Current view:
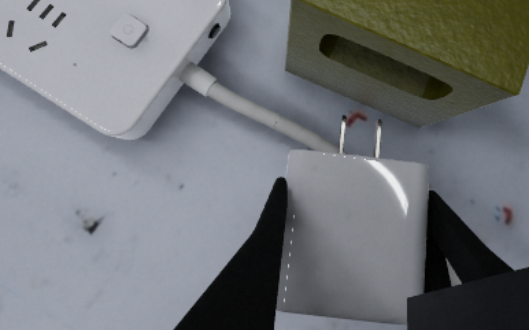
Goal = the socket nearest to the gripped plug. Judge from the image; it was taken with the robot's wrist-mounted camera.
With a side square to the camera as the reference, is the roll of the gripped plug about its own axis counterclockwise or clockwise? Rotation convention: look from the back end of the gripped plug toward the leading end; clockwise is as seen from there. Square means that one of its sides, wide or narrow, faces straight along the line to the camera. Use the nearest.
Clockwise
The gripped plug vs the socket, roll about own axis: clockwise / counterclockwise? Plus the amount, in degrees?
6° counterclockwise
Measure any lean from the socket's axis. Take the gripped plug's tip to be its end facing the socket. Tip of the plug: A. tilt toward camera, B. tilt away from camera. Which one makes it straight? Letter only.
A
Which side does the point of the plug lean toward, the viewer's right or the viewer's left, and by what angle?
The viewer's left, 16°
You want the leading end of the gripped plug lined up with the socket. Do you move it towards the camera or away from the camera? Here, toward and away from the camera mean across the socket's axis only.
Away
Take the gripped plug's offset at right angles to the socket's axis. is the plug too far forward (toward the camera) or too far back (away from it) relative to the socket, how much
too far forward, 3.8 mm
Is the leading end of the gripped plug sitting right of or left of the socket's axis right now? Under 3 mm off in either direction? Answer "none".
none
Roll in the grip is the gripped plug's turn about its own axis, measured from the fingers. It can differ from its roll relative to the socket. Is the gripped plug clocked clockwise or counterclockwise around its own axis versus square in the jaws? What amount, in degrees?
8° counterclockwise
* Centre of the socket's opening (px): (382, 69)
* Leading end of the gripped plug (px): (361, 117)
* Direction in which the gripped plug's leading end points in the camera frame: [0.11, -0.95, 0.29]
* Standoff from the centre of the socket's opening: 21.2 mm
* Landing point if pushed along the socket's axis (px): (382, 65)
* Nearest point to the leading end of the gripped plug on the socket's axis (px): (362, 120)
